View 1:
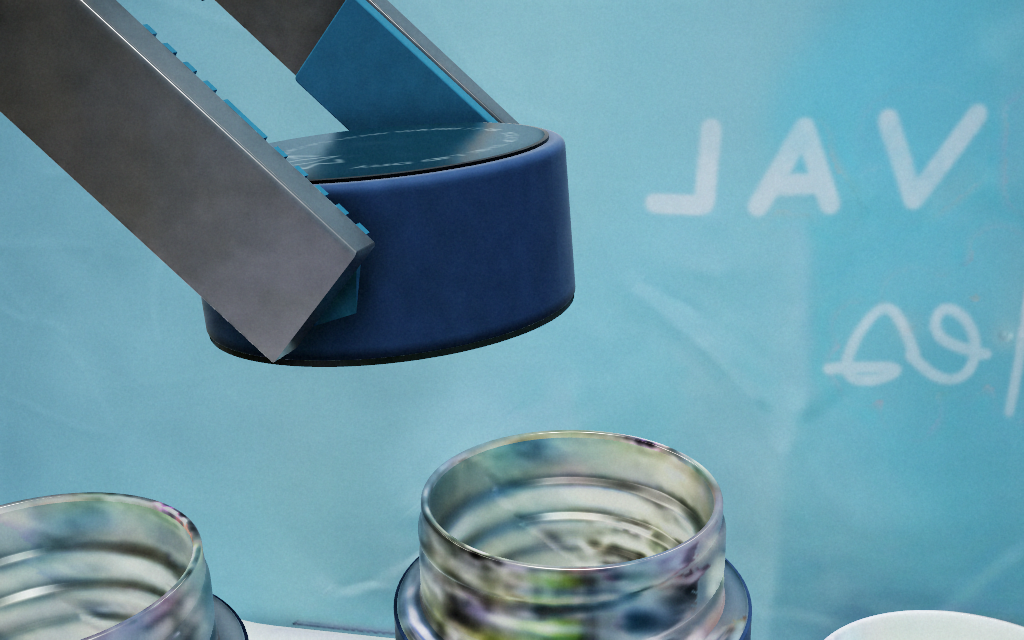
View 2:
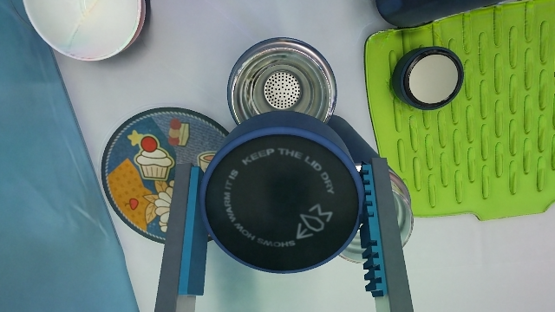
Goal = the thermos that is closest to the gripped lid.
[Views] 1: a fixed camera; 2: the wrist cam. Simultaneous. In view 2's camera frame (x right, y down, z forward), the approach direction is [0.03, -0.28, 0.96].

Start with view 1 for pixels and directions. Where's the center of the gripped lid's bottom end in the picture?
(393, 306)
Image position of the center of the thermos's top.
(571, 490)
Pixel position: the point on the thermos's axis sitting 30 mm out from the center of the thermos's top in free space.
(570, 327)
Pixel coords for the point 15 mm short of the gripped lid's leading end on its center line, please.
(383, 222)
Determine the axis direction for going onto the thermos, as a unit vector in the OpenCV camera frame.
[0.02, 0.95, 0.33]
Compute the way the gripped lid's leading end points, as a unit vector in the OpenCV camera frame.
[0.08, 0.96, 0.28]
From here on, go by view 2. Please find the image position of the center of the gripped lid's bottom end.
(283, 178)
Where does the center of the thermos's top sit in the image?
(281, 99)
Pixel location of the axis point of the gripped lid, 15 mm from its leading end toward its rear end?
(282, 193)
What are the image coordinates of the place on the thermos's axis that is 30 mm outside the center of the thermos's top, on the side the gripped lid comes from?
(280, 107)
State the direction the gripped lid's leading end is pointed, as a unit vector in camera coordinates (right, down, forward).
[0.04, -0.35, 0.94]
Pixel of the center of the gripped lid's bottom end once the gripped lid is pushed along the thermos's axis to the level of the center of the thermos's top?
(283, 159)
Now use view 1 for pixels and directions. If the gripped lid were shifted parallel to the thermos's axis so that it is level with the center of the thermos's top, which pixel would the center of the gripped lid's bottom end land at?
(402, 465)
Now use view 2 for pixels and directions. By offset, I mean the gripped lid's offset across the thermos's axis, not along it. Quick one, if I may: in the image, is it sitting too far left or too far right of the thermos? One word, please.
right
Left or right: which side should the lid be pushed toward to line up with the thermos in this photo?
left
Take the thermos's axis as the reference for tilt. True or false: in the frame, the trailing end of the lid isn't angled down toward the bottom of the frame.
False
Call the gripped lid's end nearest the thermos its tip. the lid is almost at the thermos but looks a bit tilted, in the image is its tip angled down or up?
its tip is angled up.
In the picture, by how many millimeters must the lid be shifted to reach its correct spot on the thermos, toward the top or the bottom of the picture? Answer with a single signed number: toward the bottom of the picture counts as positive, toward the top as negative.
-32 mm
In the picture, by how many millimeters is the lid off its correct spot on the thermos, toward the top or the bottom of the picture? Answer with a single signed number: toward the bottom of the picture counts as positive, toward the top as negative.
+32 mm
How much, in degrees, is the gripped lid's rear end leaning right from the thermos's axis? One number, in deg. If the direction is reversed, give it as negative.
-1
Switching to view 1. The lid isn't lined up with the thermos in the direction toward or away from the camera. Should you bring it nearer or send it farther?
Nearer
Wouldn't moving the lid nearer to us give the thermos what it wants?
Yes
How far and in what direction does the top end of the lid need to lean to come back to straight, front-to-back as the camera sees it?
3° toward the camera
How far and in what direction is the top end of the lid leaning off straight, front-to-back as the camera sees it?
3° away from the camera
